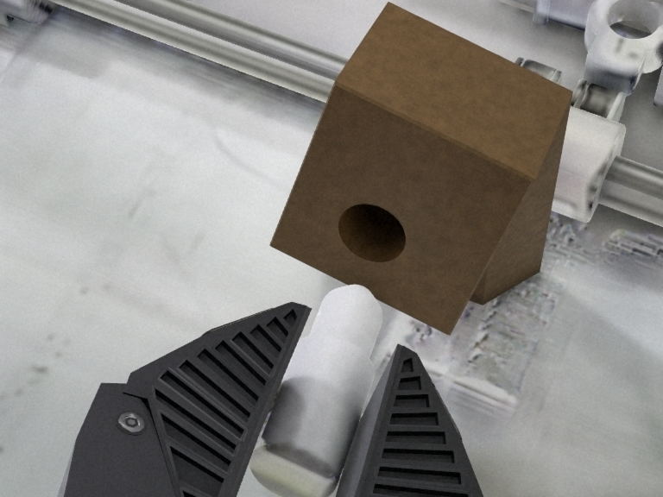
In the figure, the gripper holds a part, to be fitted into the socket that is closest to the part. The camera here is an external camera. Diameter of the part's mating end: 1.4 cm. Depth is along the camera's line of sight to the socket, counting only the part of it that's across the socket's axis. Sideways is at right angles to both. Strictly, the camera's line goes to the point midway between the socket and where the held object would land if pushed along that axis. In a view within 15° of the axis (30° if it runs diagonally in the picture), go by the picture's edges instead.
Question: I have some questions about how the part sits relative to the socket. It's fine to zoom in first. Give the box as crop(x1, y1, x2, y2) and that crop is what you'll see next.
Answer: crop(140, 90, 530, 480)
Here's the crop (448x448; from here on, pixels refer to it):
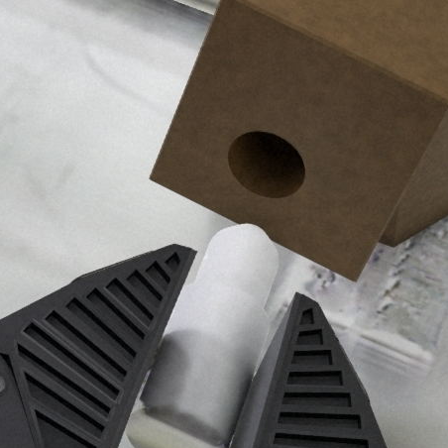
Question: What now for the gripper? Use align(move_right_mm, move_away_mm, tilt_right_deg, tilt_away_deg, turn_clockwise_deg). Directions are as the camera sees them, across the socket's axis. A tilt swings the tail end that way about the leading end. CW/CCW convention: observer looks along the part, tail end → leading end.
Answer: align(-3.9, -4.8, -6, -5, 0)
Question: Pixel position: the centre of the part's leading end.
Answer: (251,234)
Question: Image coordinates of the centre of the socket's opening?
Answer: (266,165)
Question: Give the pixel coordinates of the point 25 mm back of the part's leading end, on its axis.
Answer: (216,329)
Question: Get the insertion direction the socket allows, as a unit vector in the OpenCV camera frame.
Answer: [0.33, -0.58, 0.75]
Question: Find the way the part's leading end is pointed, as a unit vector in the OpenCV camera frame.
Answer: [0.27, -0.68, 0.68]
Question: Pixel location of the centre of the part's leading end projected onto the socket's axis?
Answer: (242,208)
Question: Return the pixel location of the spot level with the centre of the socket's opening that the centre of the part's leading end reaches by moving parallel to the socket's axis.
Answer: (274,190)
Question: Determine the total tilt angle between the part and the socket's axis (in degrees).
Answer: 8°
